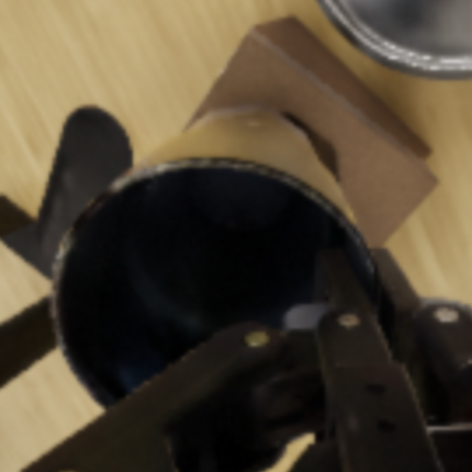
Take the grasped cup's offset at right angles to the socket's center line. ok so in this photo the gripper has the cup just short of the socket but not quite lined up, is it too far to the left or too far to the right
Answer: too far to the left
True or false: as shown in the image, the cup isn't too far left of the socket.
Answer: False
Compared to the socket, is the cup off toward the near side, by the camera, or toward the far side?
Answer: Toward the near side, 7.4 mm.
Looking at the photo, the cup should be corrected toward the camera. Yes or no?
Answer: No
